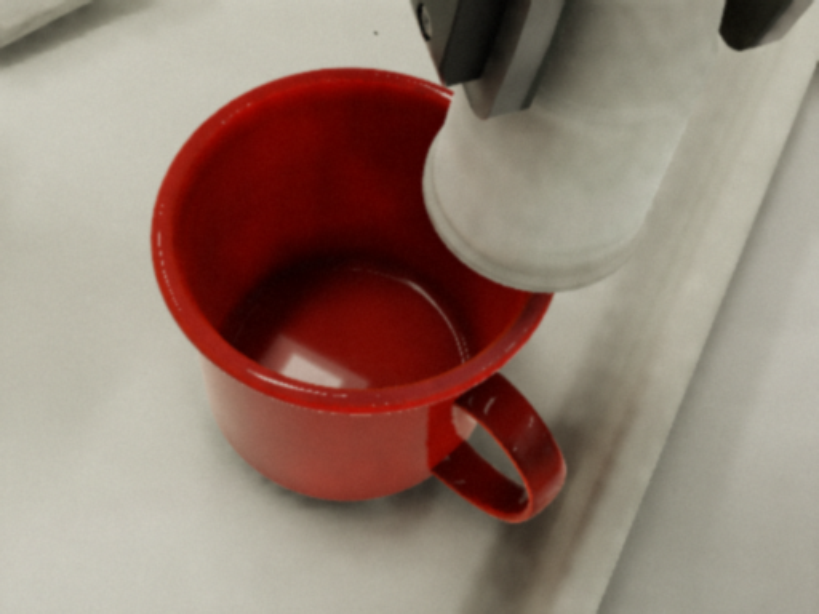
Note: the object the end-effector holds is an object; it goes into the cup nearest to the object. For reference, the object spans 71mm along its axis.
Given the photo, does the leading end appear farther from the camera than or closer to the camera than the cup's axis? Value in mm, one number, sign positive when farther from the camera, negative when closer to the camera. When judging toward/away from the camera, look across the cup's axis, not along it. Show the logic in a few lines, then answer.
Leading end at [536, 191], cup at [358, 219]
Gap along the axis ≈ 26.2 mm
Pushed straight in, it lands at [511, 259]
Its miss has a component of 5.5 px closer to the camera
Scale that way ≈ 3.77 px/mm
Offset = 5.5 / 3.77 = 1.5 mm
Final answer: -1.5

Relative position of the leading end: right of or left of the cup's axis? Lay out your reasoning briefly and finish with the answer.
Leading end at [536, 191], cup at [358, 219]
Gap along the axis ≈ 26.2 mm
Pushed straight in, it lands at [511, 259]
Its miss has a component of 157.7 px right
Scale that way ≈ 4.5 px/mm
Offset = 157.7 / 4.5 = 35.0 mm
Final answer: Right

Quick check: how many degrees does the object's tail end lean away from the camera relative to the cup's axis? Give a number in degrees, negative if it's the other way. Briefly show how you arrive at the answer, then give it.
Leading end at [536, 191]
50 mm back along its center line: [602, 14]
If it were straight, that would be at [606, 2]
The difference has a component of 12.4 px closer to the camera
At about 4.63 px/mm, that's 12.4 / 4.63 = 2.7 mm
Its tail end leans asin(2.7 / 50) = 3° that way, so its leading end points farther from the camera
Final answer: -3
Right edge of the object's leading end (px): [648, 216]
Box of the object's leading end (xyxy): [422, 98, 648, 294]
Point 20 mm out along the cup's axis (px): [364, 165]
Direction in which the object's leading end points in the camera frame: [-0.08, 0.43, 0.90]
